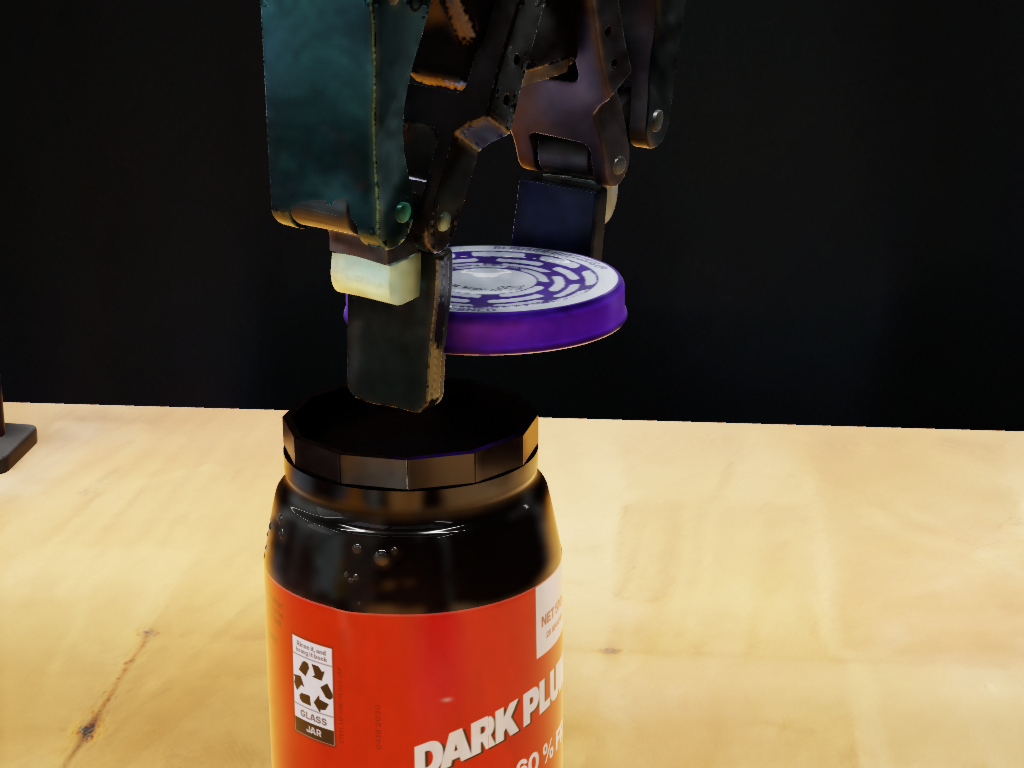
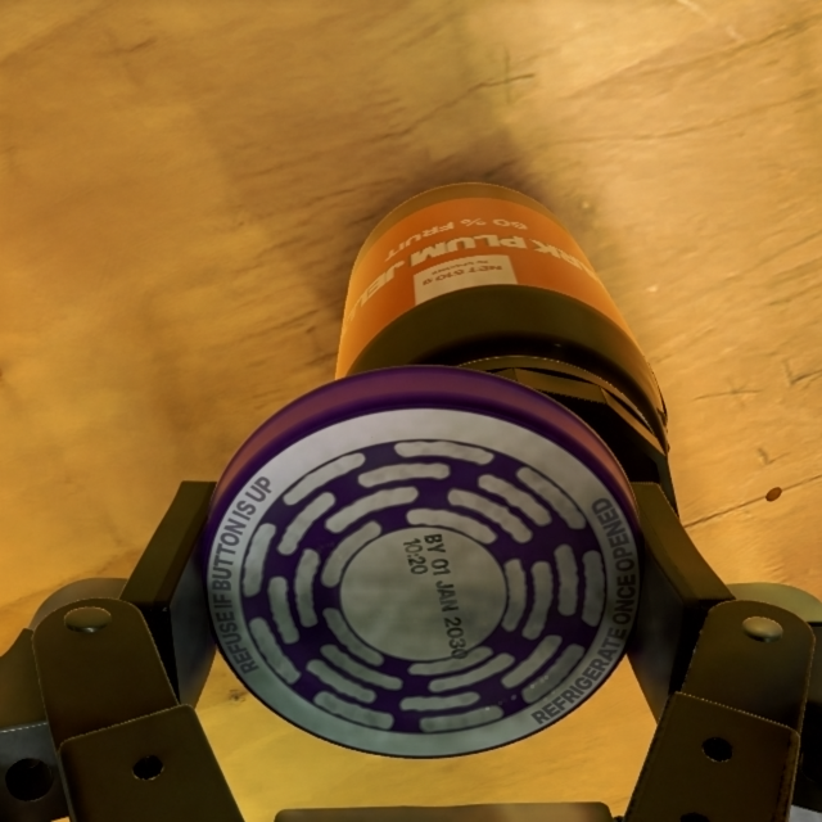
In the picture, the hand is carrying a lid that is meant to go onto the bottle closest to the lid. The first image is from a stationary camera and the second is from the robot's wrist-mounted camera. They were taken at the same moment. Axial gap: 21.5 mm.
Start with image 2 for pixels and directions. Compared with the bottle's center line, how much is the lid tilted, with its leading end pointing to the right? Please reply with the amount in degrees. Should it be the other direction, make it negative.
1
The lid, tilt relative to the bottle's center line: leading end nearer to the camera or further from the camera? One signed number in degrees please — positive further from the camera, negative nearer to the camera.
0
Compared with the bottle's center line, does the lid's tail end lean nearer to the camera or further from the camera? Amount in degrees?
0°
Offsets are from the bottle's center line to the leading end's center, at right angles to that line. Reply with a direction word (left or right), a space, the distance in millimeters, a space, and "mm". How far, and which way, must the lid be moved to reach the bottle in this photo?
right 15.6 mm
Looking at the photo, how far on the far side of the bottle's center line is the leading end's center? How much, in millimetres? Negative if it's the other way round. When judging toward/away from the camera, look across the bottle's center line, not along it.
-12.1
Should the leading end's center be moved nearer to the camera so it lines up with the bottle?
no
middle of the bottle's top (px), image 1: (411, 414)
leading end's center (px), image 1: (485, 315)
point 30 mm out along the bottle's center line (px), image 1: (409, 291)
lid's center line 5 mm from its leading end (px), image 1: (485, 294)
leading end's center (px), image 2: (422, 561)
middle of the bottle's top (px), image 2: (514, 535)
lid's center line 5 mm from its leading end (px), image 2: (423, 581)
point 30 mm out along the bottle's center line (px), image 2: (536, 649)
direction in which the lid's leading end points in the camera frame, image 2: [0.00, -0.45, 0.89]
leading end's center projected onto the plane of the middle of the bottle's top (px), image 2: (420, 488)
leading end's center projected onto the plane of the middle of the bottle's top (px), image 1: (486, 401)
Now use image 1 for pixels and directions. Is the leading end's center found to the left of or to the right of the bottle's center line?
right
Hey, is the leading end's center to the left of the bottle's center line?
no
